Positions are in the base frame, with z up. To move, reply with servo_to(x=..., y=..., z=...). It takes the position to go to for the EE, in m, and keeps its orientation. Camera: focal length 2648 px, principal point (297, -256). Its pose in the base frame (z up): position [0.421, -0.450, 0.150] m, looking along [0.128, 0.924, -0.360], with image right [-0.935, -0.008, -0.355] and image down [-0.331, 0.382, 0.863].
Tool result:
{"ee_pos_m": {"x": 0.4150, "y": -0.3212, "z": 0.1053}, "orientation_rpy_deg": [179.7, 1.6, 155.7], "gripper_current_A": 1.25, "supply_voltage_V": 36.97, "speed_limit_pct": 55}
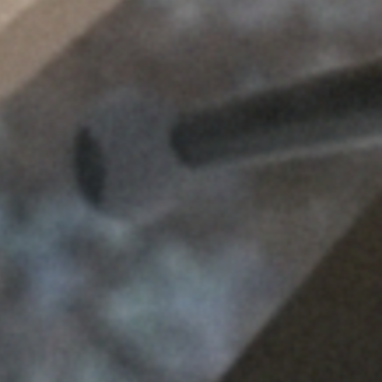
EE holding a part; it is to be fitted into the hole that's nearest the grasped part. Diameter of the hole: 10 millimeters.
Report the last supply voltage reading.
36.97 V
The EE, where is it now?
{"x": 0.4150, "y": -0.3212, "z": 0.1053}
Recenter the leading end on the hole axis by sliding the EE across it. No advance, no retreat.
servo_to(x=0.4181, y=-0.3226, z=0.1080)
